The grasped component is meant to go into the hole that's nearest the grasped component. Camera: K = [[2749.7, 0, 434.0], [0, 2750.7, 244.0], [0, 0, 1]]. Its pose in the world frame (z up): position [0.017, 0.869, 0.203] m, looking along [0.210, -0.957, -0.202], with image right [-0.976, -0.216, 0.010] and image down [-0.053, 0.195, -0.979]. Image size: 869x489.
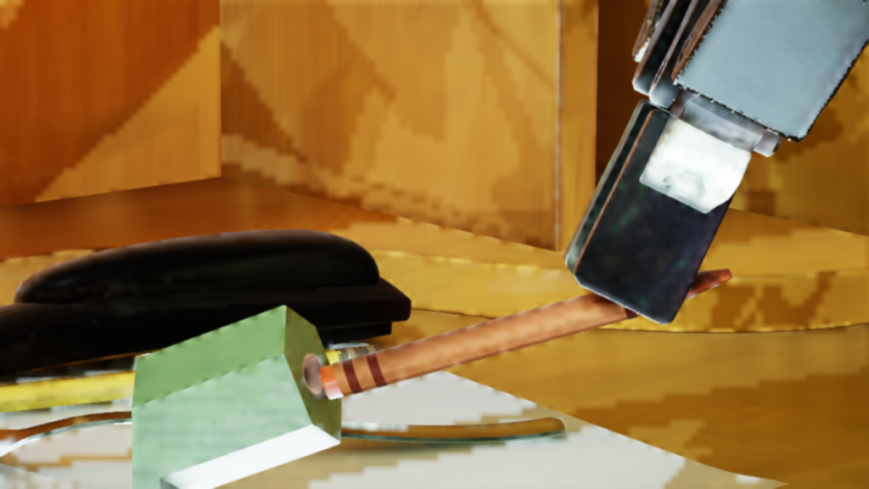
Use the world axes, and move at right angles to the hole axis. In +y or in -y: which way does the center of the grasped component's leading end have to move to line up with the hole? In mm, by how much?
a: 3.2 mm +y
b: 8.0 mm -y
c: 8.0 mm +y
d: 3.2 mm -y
d
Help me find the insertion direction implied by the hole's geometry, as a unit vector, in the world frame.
[0.92, 0.03, -0.38]
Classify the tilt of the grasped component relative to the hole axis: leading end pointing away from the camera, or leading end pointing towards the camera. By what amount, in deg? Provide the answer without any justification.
towards, 15 degrees
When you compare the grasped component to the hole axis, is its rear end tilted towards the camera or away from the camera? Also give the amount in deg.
away, 15 degrees
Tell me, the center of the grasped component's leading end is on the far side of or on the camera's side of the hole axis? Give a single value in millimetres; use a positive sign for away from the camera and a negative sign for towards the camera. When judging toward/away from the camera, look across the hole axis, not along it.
-2.8
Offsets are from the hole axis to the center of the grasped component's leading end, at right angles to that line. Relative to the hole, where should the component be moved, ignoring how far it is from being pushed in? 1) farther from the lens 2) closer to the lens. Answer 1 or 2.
1
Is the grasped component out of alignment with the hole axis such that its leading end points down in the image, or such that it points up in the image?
up
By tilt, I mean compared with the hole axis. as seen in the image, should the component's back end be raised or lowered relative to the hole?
it should be raised.
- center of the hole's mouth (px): [313, 374]
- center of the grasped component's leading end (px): [322, 384]
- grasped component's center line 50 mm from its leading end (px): [564, 318]
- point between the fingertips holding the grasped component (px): [615, 292]
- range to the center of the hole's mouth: 55.4 cm
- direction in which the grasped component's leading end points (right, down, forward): [-0.96, 0.26, -0.01]
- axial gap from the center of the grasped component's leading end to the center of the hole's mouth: 2.0 mm
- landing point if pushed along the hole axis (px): [313, 387]
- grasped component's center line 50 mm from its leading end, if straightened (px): [553, 302]
